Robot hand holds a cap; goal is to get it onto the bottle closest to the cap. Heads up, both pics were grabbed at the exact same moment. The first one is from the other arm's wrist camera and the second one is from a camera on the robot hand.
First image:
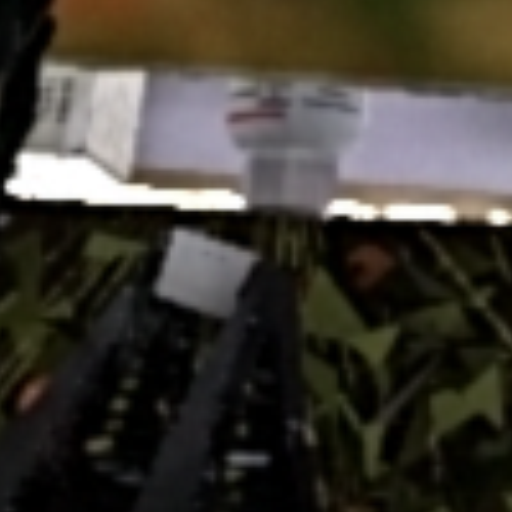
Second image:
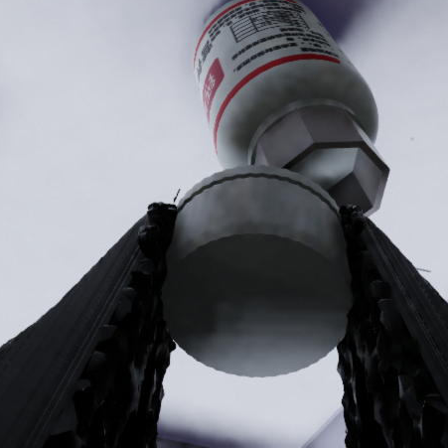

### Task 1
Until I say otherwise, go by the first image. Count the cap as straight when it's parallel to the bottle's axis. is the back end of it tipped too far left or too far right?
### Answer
left

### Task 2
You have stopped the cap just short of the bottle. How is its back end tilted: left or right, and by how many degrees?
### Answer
Left, 14.1°

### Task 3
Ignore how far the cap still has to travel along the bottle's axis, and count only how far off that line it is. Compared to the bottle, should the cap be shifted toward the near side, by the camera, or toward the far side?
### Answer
Toward the near side, 9.3 mm.

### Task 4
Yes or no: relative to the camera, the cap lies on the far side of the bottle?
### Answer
Yes

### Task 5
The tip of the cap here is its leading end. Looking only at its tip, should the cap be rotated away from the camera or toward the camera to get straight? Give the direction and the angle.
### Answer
Away from the camera, 4.2°

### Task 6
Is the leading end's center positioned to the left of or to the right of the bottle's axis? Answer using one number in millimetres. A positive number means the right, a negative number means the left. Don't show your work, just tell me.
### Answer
-12.3

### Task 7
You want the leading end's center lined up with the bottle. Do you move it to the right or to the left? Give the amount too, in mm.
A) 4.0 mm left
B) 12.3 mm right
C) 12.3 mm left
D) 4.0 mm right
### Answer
B
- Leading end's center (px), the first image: [232, 248]
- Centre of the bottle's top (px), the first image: [286, 210]
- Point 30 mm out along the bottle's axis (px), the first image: [271, 341]
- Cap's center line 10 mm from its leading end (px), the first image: [218, 289]
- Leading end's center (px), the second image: [257, 239]
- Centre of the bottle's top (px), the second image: [328, 192]
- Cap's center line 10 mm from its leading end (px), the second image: [256, 282]
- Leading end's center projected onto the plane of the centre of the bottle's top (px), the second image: [246, 204]
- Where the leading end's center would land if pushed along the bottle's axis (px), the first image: [237, 212]

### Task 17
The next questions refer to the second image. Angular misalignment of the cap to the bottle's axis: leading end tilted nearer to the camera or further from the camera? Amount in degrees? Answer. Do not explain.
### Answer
9.5 degrees further

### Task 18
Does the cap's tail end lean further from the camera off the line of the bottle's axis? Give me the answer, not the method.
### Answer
No
